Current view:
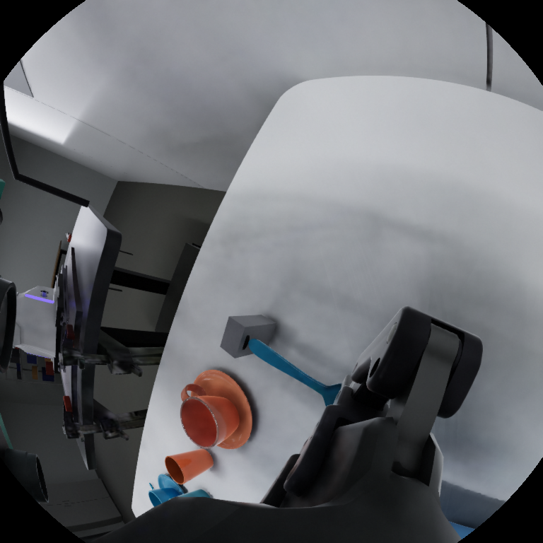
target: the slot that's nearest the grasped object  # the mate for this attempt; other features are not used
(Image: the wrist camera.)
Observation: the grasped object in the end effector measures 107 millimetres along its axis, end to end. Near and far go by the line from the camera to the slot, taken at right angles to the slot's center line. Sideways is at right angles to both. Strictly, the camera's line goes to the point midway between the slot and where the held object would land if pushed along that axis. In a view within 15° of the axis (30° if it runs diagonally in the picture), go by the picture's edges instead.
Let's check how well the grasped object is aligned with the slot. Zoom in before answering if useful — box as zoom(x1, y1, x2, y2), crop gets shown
zoom(210, 300, 310, 400)
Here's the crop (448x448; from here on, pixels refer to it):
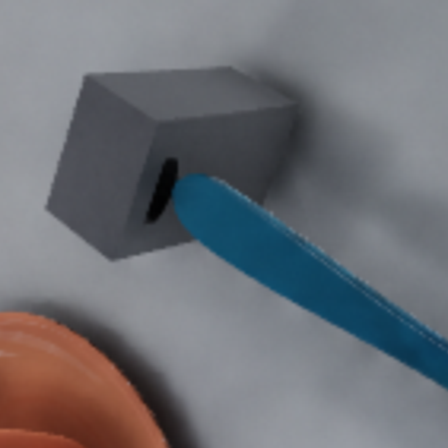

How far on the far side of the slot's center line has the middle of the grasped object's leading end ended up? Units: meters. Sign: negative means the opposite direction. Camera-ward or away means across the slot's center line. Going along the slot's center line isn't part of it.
-0.0025

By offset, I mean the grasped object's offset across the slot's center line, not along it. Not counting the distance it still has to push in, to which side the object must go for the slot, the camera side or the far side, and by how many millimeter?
To the far side, 2.5 mm.

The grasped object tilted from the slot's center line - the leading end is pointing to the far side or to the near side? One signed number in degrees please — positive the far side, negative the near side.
-1.2
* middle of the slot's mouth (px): x=164, y=190
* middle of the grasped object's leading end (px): x=177, y=187
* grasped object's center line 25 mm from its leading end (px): x=282, y=255
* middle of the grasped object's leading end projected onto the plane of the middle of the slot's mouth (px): x=164, y=178
